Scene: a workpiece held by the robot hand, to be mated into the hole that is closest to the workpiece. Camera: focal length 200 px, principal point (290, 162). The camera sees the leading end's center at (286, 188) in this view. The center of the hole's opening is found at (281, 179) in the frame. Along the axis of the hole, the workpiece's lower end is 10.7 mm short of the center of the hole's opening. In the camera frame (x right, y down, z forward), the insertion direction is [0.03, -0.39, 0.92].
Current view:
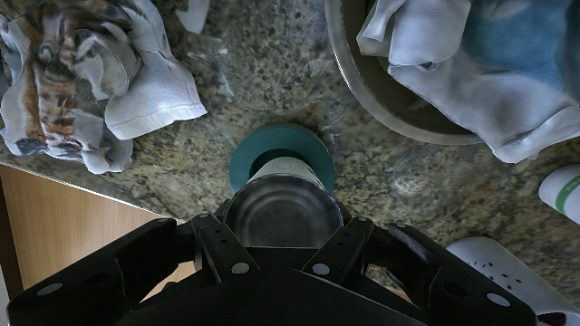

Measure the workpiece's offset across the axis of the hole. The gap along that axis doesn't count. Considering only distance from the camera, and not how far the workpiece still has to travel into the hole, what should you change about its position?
Move it closer to the camera
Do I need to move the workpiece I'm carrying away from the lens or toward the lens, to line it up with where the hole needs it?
I need to move it toward the lens.
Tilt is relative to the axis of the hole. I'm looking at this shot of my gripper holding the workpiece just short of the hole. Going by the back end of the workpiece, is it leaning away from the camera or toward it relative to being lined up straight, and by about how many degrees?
Toward the camera, 16°
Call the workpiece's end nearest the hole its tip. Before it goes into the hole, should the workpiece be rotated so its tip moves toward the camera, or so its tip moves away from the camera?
It should be rotated so its tip moves toward the camera.
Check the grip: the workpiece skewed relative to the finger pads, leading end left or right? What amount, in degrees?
0°
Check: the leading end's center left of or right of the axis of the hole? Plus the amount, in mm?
right, 7 mm
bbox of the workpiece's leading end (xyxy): [253, 156, 318, 219]
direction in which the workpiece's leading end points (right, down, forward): [0.00, -0.12, 0.99]
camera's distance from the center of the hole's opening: 23.8 cm
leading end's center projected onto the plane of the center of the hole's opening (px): (286, 184)
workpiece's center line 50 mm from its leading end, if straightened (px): (283, 216)
